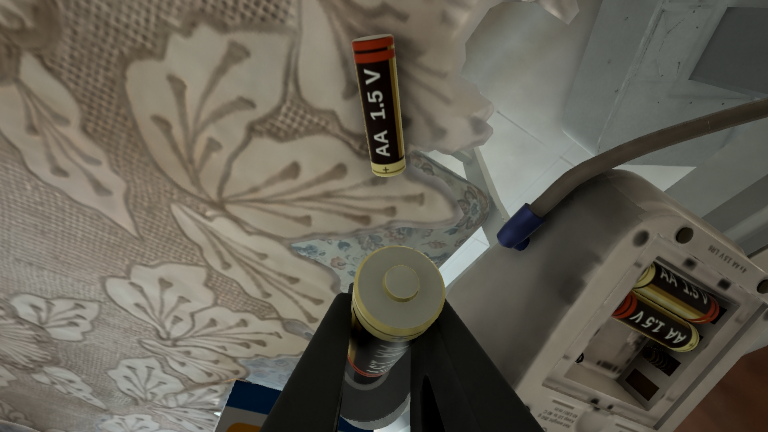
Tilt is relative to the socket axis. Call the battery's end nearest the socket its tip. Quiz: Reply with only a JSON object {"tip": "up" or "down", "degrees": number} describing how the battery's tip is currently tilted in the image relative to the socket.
{"tip": "up", "degrees": 4}
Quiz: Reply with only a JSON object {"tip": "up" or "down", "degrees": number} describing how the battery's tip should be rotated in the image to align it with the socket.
{"tip": "down", "degrees": 4}
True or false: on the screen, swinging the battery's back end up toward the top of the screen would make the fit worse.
False
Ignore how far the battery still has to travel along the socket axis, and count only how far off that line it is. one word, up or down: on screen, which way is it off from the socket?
down
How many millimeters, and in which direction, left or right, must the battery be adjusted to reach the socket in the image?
4 mm, left
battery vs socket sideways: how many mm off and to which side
4 mm, right
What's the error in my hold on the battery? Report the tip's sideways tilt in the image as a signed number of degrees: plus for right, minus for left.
-9°
